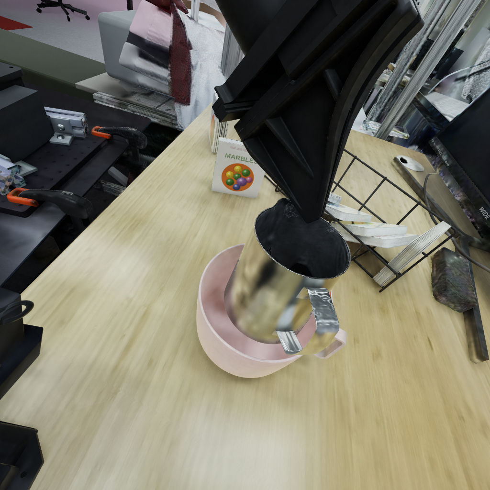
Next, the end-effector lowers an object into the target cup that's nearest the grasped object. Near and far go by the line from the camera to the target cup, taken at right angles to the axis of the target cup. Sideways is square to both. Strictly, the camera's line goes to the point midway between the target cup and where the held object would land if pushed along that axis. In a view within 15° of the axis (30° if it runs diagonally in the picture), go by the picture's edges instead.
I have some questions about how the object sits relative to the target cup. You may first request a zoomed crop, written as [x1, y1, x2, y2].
[90, 210, 370, 490]
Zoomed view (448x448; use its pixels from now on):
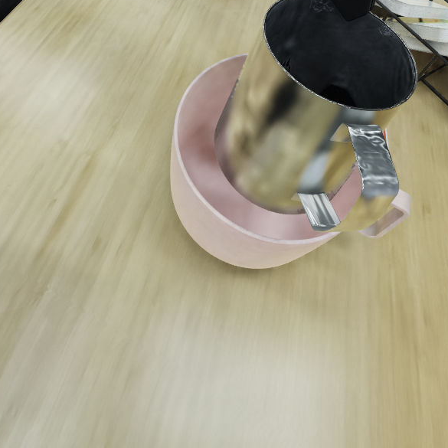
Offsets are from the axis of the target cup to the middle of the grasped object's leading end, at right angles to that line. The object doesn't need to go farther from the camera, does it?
Yes, it does.
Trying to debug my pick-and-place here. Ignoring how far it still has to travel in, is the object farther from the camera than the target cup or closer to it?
Closer
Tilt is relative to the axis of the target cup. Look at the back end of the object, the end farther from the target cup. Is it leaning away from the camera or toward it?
Away
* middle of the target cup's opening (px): (279, 131)
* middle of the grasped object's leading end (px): (279, 149)
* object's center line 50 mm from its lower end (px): (311, 94)
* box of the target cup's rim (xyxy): [178, 54, 374, 239]
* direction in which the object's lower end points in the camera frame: [-0.25, 0.68, 0.69]
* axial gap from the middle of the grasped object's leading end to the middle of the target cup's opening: 5.5 mm
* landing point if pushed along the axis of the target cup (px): (276, 153)
